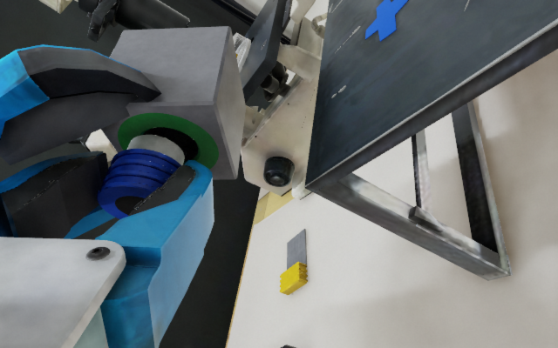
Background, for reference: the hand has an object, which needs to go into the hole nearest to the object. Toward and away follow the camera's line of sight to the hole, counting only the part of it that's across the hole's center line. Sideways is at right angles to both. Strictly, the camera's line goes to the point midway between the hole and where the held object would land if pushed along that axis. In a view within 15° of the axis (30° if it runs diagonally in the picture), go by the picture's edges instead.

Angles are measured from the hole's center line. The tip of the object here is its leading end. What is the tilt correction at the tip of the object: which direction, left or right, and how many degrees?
Left, 2°

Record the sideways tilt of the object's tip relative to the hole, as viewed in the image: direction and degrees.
Right, 2°

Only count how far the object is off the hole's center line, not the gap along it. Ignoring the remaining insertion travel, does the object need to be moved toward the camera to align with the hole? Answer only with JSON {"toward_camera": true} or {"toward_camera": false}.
{"toward_camera": true}

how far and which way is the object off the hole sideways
6 mm left

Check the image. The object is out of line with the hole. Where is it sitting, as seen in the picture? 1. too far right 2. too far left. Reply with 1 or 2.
2

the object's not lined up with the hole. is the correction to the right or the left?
to the right
